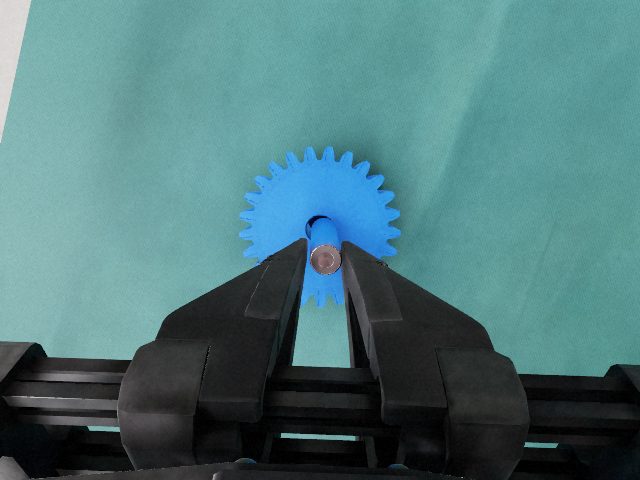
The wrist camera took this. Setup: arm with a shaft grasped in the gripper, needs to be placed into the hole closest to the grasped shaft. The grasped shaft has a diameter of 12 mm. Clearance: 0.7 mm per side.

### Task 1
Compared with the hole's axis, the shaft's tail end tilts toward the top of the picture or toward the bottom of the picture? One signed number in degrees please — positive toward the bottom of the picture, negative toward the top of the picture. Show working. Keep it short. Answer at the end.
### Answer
Leading end at (323, 229)
50 mm back along its center line: (325, 260)
If it were straight, that would be at (326, 246)
The difference has a component of 13.6 px toward the bottom of the picture
At about 2.7 px/mm, that's 13.6 / 2.7 = 5.0 mm
Its tail end leans asin(5.0 / 50) = 6° that way, so its leading end points toward the top of the picture
Answer: 6

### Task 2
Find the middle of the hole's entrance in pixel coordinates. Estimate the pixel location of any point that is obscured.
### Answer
(320, 229)

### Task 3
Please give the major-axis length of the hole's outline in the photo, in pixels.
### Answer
27

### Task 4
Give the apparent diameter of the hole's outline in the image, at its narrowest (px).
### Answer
27

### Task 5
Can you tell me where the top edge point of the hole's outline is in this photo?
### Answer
(320, 215)

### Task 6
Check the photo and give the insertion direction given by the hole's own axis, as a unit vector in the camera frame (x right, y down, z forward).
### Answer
[-0.01, -0.15, 0.99]

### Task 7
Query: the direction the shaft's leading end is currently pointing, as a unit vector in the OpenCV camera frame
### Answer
[-0.01, -0.24, 0.97]

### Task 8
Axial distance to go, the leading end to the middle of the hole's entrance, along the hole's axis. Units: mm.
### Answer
Can't tell exactly from nearly end-on: roughly 0 to 8 mm. A side view would help.

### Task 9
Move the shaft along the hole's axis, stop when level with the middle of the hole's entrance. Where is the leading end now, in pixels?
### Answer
(323, 229)

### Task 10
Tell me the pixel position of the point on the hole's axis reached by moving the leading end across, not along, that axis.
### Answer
(320, 230)

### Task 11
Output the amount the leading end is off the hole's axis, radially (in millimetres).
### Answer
1.7
